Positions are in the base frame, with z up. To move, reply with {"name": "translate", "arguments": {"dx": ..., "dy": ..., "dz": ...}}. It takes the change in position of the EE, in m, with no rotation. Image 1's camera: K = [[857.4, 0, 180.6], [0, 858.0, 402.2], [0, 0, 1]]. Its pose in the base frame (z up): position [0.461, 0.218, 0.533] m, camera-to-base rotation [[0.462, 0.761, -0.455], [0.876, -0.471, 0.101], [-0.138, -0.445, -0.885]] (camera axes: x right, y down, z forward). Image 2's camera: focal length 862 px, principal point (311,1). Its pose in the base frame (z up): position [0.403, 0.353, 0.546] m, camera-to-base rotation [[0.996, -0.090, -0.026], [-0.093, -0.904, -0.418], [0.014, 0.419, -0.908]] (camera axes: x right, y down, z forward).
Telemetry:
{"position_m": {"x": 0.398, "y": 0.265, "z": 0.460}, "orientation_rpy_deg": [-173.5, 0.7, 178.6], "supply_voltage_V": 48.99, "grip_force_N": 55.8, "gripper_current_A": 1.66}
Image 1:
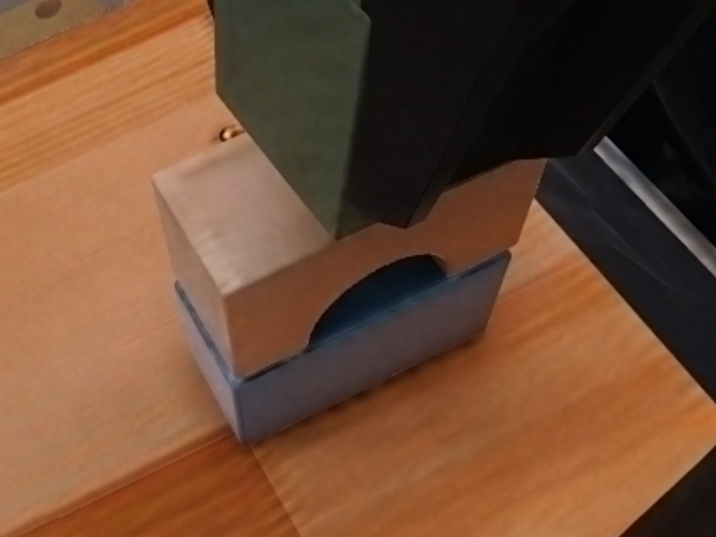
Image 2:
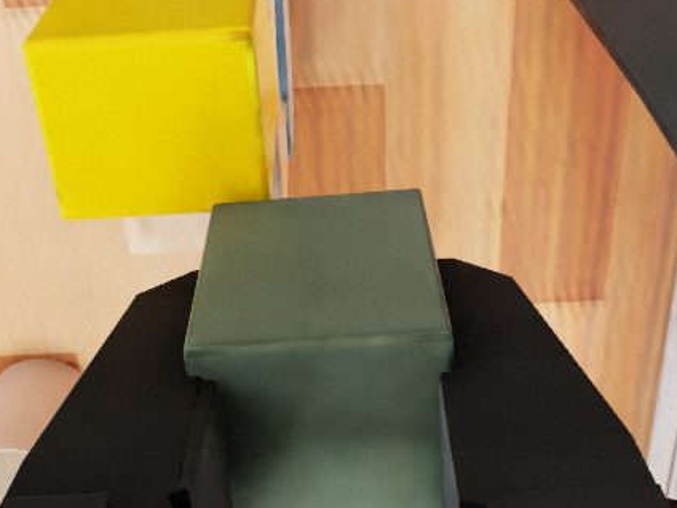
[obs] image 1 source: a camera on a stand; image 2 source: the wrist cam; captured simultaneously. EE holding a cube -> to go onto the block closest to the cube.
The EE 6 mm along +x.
{"name": "translate", "arguments": {"dx": 0.006, "dy": 0.000, "dz": 0.000}}
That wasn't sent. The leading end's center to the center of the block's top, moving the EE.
{"name": "translate", "arguments": {"dx": -0.022, "dy": -0.004, "dz": -0.032}}
